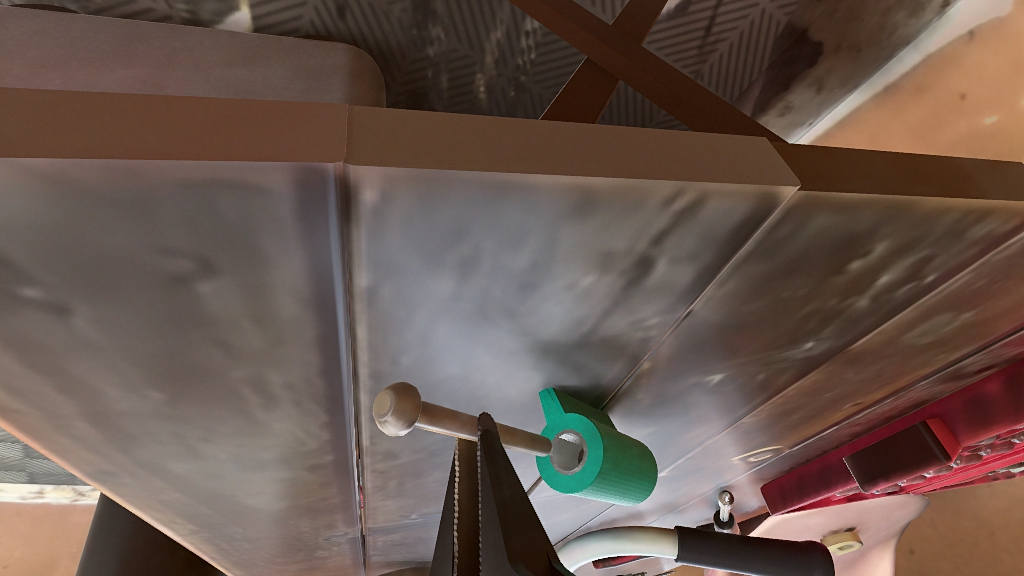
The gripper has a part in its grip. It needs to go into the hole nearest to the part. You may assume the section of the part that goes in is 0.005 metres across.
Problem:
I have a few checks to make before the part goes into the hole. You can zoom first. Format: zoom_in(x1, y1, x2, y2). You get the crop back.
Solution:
zoom_in(480, 390, 610, 520)
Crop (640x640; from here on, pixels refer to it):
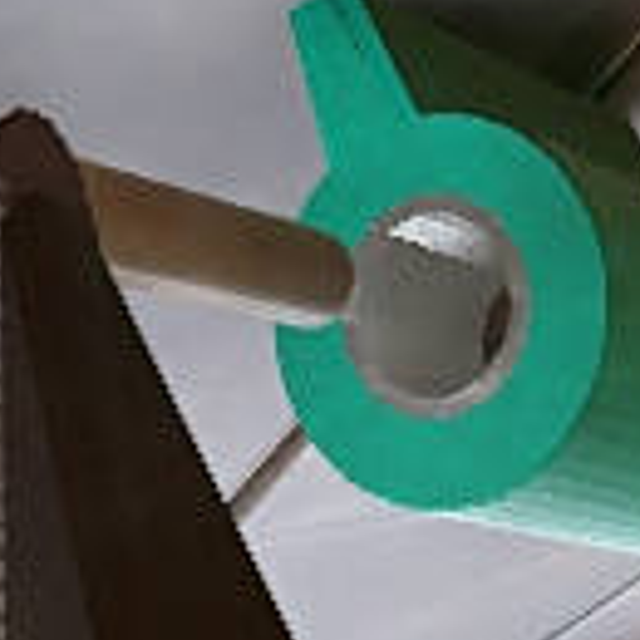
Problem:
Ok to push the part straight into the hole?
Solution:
Yes. It's lined up and straight, so slide it straight in.
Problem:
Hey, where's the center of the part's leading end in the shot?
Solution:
[317, 279]
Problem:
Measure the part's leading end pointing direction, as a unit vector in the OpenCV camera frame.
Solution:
[0.56, 0.37, 0.74]
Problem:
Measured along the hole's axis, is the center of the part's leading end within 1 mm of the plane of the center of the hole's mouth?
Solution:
no
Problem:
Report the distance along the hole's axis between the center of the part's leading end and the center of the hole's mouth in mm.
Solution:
12.0 mm
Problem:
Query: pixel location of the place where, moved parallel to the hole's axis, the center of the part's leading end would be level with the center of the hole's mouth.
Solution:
[430, 315]
